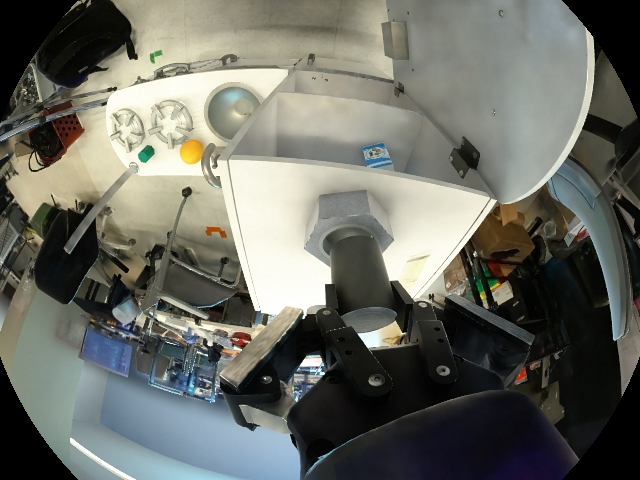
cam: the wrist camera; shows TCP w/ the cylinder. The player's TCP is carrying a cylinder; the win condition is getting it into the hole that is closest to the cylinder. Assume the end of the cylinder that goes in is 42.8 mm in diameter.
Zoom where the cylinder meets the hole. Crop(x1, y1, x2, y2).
crop(270, 200, 430, 360)
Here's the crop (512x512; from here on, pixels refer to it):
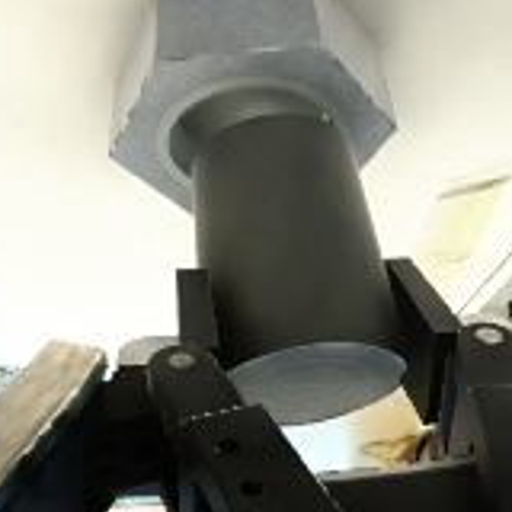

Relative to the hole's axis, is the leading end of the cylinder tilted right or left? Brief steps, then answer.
Leading end at x=272, y=167
50 mm back along its center line: x=301, y=340
If it were straight, that would be at x=284, y=346
The difference has a component of 16.8 px right
At about 4.52 px/mm, that's 16.8 / 4.52 = 3.7 mm
Its rear end leans asin(3.7 / 50) = 4° that way, so its leading end points left
=> left

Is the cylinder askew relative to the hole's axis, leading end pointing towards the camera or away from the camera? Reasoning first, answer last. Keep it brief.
If it were straight, the cylinder would be seen about 53° from end-on
It's seen about 51° from end-on
Its rear end leans 53 - 51 = 2° towards the camera, so its leading end points away from the camera
=> away
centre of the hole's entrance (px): x=251, y=144
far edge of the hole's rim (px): x=255, y=193
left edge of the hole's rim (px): x=168, y=150
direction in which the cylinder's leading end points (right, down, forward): [-0.04, -0.72, 0.69]
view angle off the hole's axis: 51°
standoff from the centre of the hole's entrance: 6.8 mm
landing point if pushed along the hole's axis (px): x=270, y=147
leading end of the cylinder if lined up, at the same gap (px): x=253, y=165
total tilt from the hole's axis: 5°
